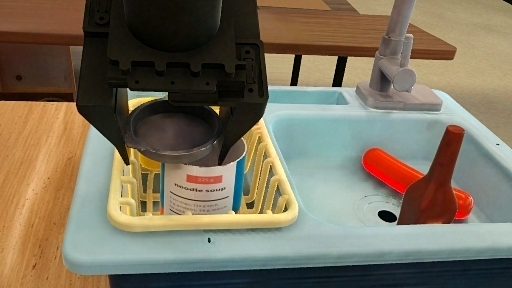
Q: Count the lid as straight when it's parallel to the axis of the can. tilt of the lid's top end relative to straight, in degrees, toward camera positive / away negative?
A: +8°
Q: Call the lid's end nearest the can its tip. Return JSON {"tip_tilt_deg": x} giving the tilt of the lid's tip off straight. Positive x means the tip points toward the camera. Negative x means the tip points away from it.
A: {"tip_tilt_deg": -8}
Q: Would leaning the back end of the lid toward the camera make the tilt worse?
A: Yes
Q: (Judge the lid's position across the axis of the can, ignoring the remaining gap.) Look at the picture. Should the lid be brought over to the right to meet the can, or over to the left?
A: right
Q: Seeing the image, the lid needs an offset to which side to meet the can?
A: The right
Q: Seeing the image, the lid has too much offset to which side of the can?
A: The left
